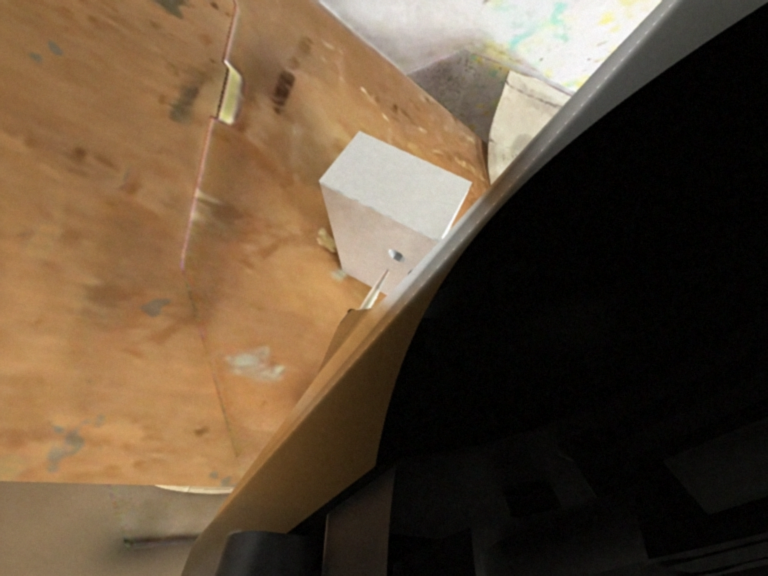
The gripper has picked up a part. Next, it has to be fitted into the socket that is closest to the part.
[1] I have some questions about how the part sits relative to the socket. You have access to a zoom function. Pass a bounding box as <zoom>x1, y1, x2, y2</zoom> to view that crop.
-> <zoom>340, 230, 440, 330</zoom>
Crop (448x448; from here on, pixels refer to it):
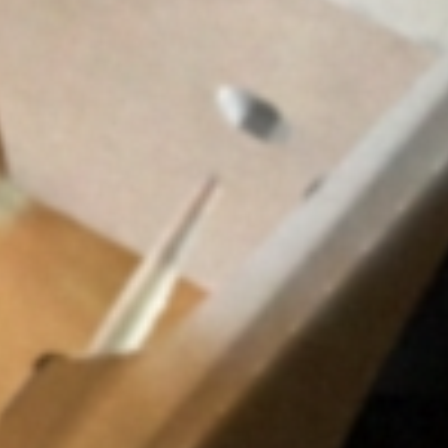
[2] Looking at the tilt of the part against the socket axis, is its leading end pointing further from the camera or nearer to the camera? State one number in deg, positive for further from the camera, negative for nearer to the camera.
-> +3
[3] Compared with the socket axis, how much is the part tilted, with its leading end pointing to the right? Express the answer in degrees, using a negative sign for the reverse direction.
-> 0
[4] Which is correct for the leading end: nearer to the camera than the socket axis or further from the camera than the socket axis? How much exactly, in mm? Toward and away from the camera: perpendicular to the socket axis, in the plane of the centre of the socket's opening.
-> 2 mm further
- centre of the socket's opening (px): (254, 116)
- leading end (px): (216, 175)
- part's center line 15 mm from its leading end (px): (148, 289)
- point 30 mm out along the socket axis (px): (114, 350)
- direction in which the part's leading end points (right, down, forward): [0.47, -0.81, 0.36]
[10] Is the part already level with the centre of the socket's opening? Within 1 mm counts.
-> no
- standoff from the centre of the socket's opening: 7 mm
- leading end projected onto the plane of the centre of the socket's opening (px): (249, 121)
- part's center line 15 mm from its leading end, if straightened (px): (147, 290)
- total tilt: 3°
